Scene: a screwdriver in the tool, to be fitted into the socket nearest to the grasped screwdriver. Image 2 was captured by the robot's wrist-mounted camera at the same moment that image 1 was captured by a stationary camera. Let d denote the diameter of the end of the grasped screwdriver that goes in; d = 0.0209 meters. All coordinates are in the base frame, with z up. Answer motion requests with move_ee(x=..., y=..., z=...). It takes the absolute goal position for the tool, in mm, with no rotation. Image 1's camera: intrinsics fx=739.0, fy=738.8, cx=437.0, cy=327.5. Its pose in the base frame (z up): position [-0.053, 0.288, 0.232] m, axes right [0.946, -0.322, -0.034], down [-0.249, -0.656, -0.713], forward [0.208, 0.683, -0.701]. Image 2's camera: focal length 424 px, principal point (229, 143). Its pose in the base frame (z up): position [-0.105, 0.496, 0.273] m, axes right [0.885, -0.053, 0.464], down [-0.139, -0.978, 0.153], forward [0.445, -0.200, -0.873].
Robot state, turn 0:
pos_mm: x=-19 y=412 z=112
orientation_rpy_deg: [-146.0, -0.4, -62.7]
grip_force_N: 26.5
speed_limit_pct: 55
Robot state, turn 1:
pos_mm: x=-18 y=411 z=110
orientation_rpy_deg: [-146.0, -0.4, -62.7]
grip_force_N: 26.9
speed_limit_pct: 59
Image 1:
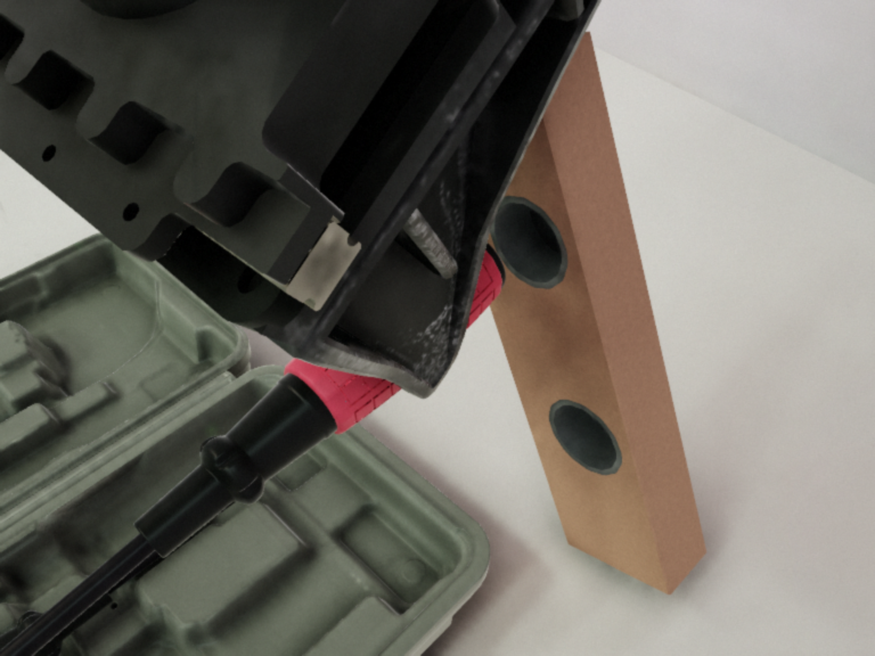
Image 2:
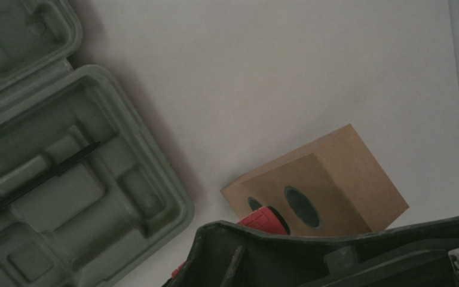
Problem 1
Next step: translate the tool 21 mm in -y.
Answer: move_ee(x=-18, y=390, z=110)
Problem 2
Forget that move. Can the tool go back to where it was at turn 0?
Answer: move_ee(x=-19, y=412, z=112)
